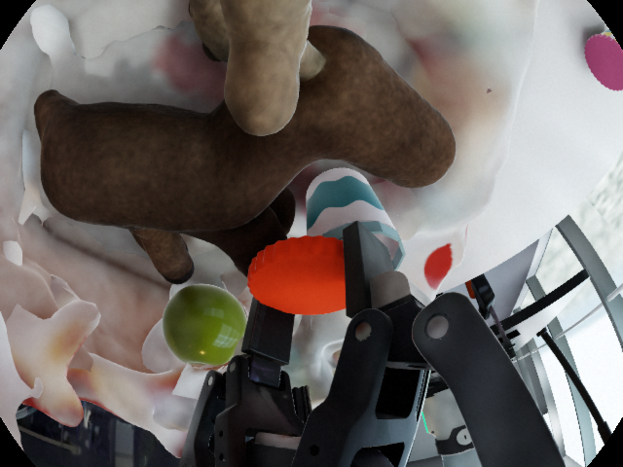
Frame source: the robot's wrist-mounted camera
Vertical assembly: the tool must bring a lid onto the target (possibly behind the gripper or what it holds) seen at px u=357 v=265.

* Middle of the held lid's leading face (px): (310, 274)
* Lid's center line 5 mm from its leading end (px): (310, 285)
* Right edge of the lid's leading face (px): (371, 266)
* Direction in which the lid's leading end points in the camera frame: [-0.03, -0.74, 0.67]
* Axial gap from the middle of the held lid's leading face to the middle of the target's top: 4.4 mm
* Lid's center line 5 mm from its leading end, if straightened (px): (311, 284)
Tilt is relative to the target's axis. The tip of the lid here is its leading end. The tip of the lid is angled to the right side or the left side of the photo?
It is angled to the right side.
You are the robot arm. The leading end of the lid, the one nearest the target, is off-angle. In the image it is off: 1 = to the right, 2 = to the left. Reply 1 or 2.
1
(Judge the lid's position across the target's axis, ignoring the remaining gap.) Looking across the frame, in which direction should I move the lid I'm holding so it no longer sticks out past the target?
To the right.
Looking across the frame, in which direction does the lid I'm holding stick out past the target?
To the left.
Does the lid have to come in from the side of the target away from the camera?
No
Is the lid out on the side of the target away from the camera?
No
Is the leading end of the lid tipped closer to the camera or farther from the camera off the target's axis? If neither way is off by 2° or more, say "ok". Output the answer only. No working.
ok
